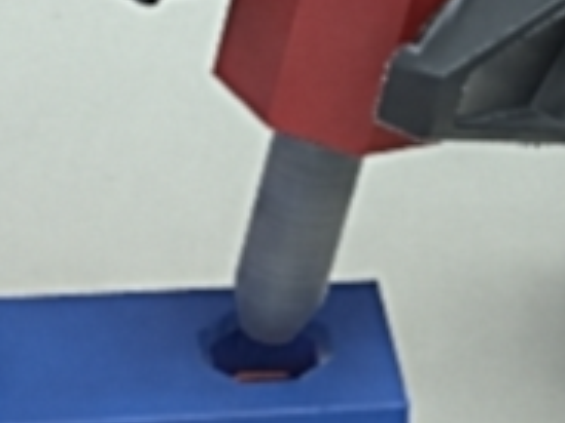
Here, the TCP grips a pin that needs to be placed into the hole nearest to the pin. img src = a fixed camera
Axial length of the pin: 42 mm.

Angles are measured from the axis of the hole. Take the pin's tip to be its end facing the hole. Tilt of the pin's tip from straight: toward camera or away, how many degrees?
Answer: Away, 2.1°
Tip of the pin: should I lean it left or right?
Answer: Right.
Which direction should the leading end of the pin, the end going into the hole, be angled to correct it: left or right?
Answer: right
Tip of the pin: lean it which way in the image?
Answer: Right
